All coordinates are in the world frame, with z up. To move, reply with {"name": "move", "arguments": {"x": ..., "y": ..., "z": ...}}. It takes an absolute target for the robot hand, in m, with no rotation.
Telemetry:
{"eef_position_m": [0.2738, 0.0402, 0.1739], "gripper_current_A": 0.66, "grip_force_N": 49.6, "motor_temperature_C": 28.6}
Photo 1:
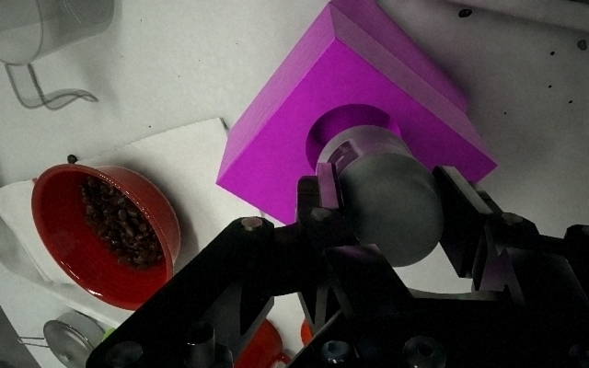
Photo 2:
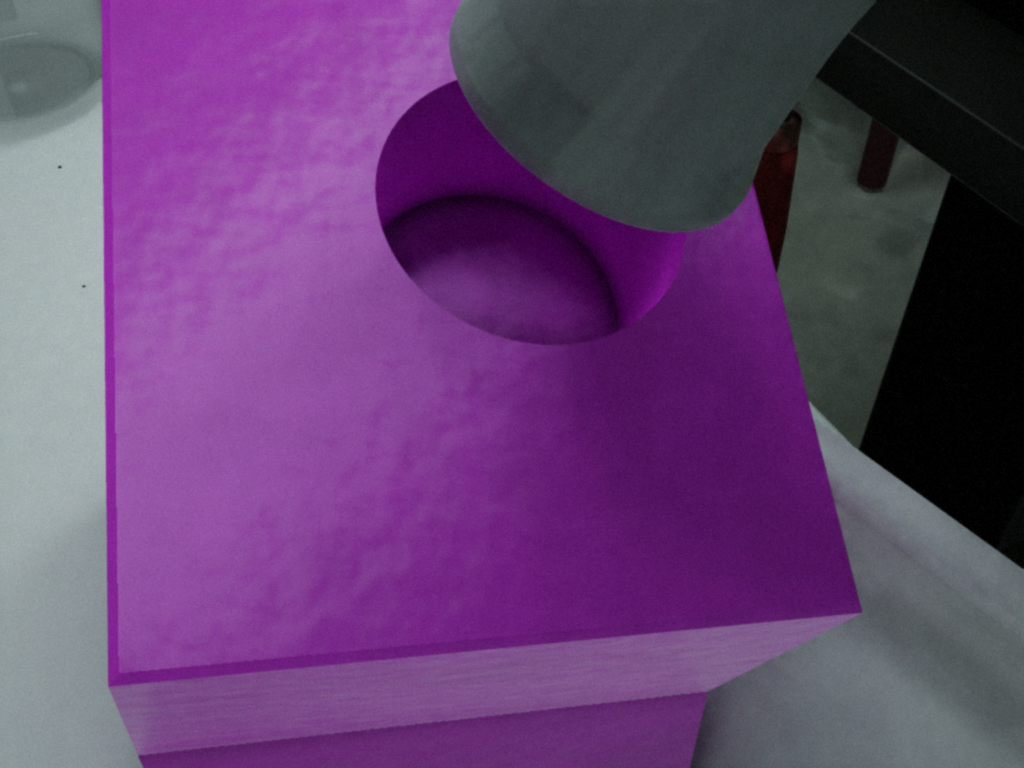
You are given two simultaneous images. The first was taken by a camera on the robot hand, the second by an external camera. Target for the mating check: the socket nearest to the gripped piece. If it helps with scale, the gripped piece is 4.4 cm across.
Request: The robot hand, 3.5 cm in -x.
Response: {"name": "move", "arguments": {"x": 0.2388, "y": 0.0402, "z": 0.1739}}
